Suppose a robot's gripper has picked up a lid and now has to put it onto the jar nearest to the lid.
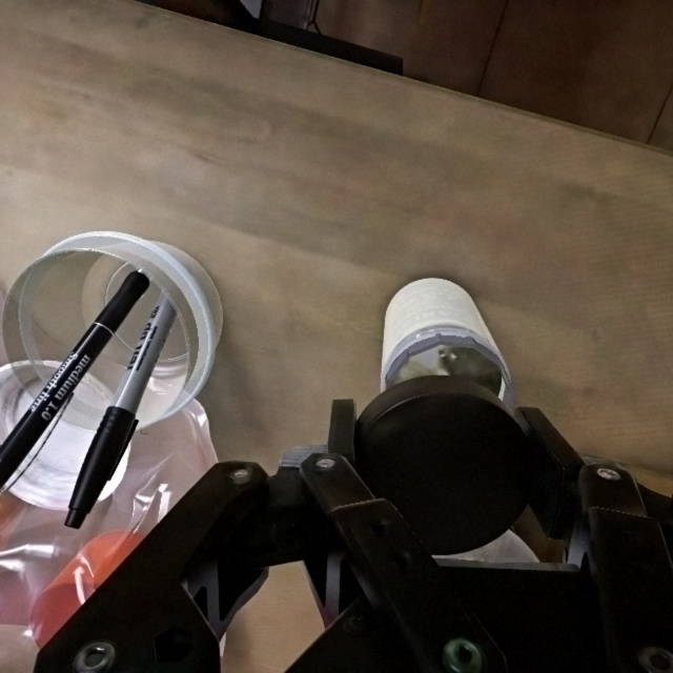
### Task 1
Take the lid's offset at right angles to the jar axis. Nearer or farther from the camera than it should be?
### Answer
farther
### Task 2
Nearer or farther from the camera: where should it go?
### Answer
nearer
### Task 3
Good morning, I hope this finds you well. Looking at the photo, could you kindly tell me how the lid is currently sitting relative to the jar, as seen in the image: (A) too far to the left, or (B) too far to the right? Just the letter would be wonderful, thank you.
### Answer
A
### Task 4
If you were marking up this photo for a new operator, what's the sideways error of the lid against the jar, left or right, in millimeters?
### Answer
Left, 8 mm
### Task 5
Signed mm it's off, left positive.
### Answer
8 mm
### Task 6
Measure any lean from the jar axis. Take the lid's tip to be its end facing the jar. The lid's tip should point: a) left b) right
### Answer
b
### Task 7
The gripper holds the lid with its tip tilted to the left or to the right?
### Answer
The tip is tilted to the left.
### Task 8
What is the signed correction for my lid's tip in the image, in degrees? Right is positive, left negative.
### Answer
4°
